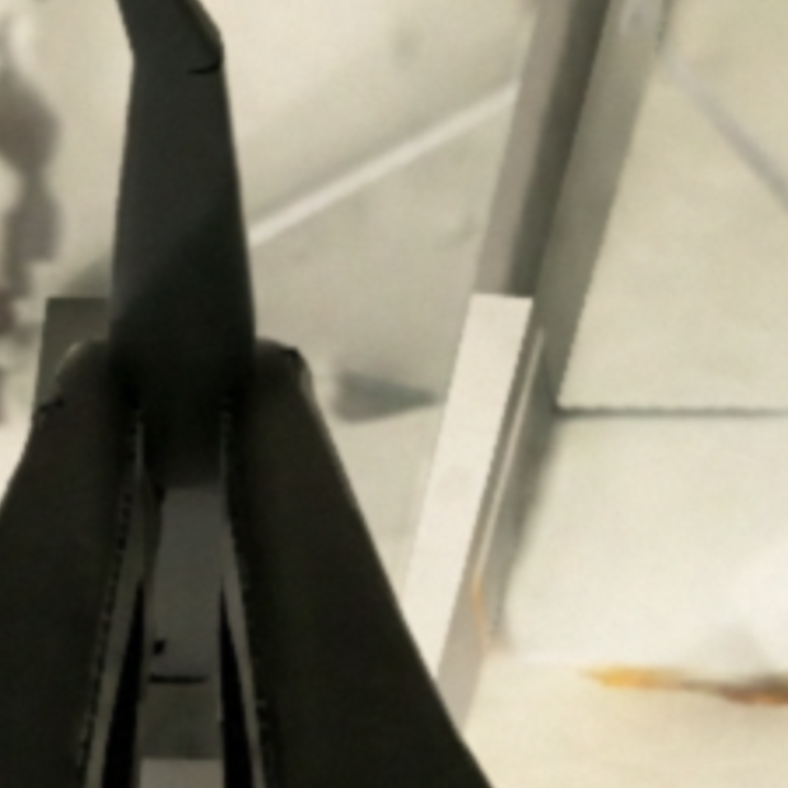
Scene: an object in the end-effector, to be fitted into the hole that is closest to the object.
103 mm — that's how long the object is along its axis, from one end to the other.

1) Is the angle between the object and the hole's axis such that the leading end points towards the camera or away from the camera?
Away
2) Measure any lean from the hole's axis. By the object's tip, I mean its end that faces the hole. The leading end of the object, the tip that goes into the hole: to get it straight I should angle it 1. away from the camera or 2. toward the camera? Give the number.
2
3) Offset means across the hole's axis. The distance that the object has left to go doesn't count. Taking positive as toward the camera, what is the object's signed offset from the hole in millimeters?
+1.8 mm
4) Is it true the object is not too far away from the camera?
Yes
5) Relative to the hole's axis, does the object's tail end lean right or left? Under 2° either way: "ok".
ok
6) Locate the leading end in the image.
(185, 665)
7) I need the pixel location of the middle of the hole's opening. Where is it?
(160, 666)
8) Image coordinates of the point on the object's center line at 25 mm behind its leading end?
(182, 559)
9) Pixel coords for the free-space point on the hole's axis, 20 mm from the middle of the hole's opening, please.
(157, 521)
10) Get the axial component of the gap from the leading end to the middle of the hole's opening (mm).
2.8
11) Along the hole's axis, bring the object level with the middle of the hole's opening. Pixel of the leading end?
(185, 684)
